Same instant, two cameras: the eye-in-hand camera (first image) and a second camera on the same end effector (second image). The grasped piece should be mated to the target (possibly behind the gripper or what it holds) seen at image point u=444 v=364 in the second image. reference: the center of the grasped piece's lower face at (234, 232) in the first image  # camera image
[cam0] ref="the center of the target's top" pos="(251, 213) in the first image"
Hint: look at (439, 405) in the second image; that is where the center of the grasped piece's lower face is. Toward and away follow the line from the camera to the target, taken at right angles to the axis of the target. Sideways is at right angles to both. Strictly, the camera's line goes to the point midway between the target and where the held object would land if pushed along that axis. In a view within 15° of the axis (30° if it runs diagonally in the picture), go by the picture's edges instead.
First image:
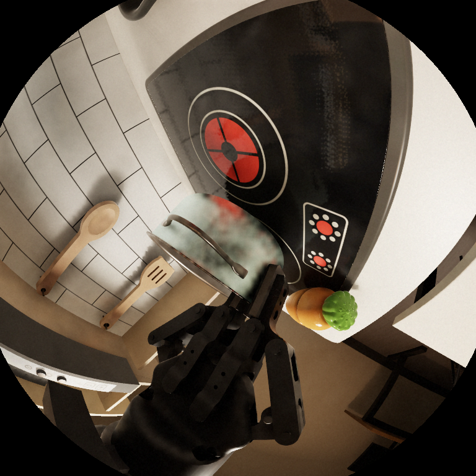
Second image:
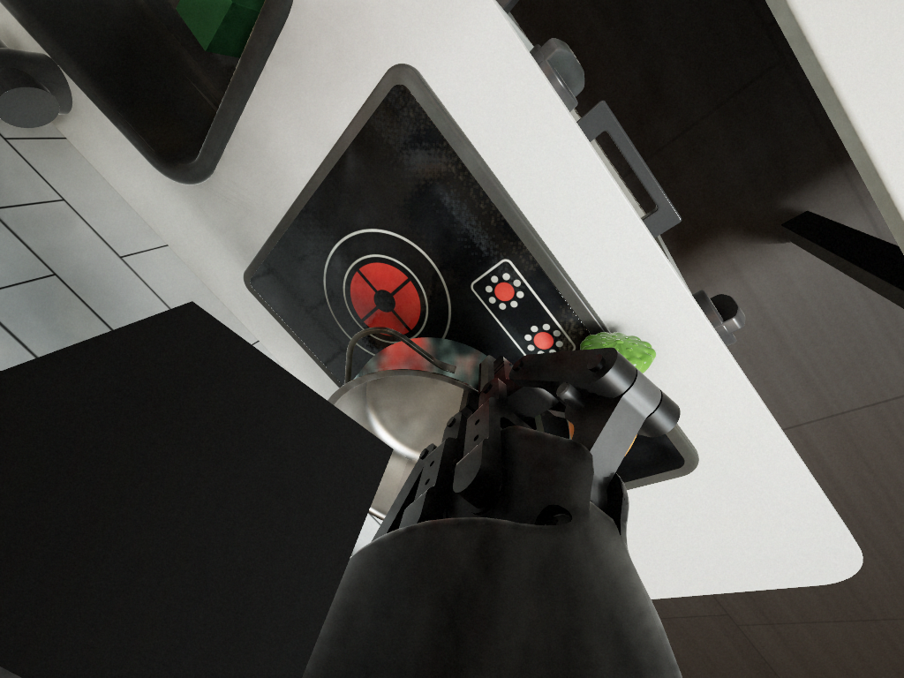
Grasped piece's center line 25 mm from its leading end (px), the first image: (219, 253)
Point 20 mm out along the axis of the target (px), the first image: (235, 228)
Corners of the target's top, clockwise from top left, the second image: (398, 75), (689, 466), (469, 523), (247, 282)
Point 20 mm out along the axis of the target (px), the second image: (433, 381)
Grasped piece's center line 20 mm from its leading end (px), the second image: (432, 425)
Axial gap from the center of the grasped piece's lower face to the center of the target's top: 14 mm
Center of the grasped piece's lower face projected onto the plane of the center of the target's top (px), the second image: (446, 392)
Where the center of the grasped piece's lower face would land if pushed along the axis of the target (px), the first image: (244, 222)
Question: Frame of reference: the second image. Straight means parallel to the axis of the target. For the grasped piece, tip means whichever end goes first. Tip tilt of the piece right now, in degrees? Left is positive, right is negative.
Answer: +9°
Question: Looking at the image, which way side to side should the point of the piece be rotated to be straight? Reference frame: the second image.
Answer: Right
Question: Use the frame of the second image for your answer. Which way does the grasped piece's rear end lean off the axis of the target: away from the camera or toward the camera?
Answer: Toward
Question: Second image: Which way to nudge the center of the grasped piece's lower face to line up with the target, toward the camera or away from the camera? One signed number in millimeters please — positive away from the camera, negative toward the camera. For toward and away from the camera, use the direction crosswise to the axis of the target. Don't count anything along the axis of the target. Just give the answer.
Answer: -20
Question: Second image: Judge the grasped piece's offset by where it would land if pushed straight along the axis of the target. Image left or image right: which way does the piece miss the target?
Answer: Image right
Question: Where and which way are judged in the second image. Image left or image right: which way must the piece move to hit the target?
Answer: Image left
